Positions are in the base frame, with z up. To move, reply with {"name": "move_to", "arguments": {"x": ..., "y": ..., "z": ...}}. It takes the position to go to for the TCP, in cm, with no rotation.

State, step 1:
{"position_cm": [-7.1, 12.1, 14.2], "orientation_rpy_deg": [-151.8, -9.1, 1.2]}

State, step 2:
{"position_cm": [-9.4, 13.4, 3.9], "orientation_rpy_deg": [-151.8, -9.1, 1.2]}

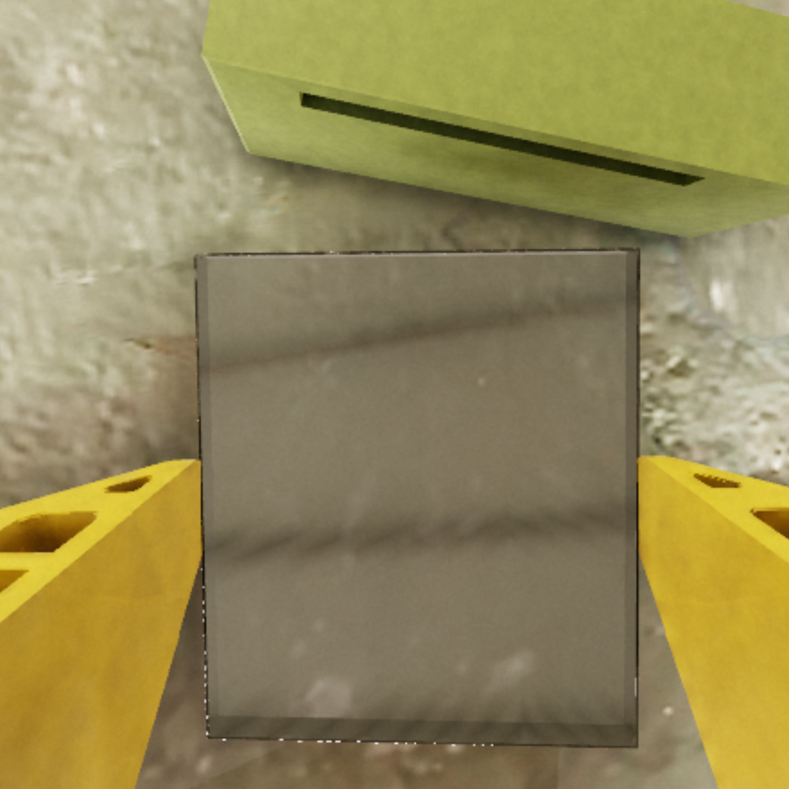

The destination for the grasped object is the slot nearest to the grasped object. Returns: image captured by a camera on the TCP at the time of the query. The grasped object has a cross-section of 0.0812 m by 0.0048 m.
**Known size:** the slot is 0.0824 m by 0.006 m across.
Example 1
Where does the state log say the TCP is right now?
[-9.4, 13.4, 3.9]

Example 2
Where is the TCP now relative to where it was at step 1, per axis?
[-2.3, 1.3, -10.3]

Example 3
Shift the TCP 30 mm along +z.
{"name": "move_to", "arguments": {"x": -9.4, "y": 13.4, "z": 6.9}}
